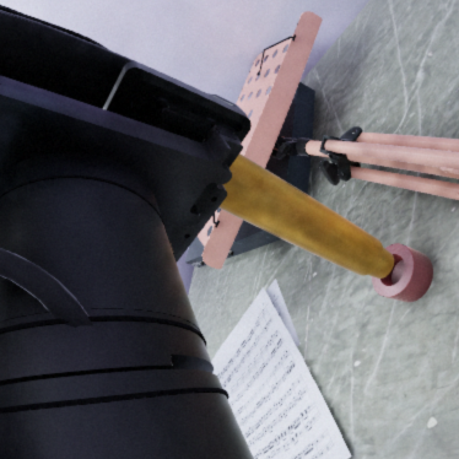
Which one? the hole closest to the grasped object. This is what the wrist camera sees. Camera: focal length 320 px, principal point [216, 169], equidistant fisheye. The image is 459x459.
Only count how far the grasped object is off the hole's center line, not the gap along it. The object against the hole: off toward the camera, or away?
toward the camera

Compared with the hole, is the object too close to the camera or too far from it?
Too close

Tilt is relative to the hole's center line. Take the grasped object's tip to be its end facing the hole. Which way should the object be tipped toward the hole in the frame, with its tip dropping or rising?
rising
